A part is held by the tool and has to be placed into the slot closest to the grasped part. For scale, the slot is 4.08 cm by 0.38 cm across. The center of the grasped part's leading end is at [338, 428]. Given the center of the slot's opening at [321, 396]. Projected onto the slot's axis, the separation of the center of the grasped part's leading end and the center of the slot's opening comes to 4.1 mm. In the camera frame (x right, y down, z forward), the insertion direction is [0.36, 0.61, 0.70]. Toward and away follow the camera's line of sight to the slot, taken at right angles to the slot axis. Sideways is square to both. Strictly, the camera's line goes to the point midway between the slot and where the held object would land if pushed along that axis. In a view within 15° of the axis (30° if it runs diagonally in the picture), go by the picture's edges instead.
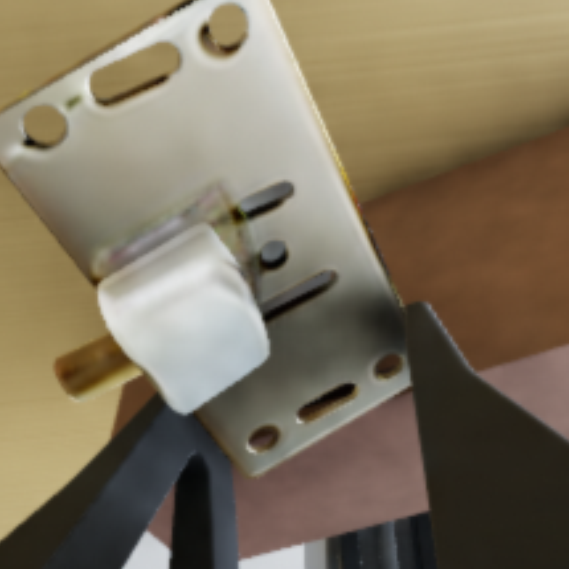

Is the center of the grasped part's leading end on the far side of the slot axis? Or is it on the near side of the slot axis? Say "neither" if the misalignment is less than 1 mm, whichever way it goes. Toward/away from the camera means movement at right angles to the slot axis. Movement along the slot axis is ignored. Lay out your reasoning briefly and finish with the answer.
Leading end at [338, 428], slot at [321, 396]
Gap along the axis ≈ 4.1 mm
Pushed straight in, it lands at [347, 441]
Its miss has a component of 52.1 px to the near side
Scale that way ≈ 3.67 px/mm
Offset = 52.1 / 3.67 = 14.2 mm
So: Near side

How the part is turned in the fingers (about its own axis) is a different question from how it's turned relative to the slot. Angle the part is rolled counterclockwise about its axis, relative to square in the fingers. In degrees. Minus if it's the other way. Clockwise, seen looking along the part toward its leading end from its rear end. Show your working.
Across its leading end, its midline runs from [249, 479] to [424, 378]
Square in the fingers, that would run from [245, 454] to [434, 401]
So it's rolled about 20° counterclockwise
So: 20

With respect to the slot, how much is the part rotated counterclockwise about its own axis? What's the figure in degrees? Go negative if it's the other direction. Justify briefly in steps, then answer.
Across its leading end, its midline runs from [249, 479] to [424, 378]
Matched to the slot, that would run from [245, 451] to [434, 404]
So it's rolled about 22° counterclockwise
So: 22
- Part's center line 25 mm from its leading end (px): [282, 330]
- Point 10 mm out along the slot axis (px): [298, 363]
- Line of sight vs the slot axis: 48°
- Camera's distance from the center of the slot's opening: 15.5 cm
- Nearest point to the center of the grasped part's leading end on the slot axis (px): [312, 383]
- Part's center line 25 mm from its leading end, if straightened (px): [272, 336]
